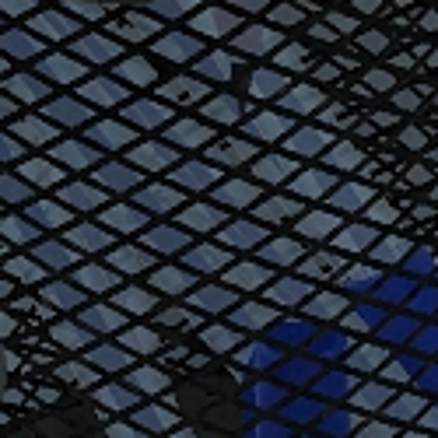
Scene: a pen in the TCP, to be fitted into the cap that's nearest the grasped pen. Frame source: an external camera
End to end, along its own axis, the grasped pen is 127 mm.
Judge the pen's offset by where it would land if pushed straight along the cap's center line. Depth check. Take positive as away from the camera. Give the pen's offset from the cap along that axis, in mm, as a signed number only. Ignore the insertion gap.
-2.5
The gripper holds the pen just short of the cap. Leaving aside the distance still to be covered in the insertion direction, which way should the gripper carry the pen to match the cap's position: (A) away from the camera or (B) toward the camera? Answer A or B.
A
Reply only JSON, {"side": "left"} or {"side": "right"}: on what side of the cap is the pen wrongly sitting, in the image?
{"side": "left"}
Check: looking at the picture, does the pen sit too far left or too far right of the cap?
Too far left
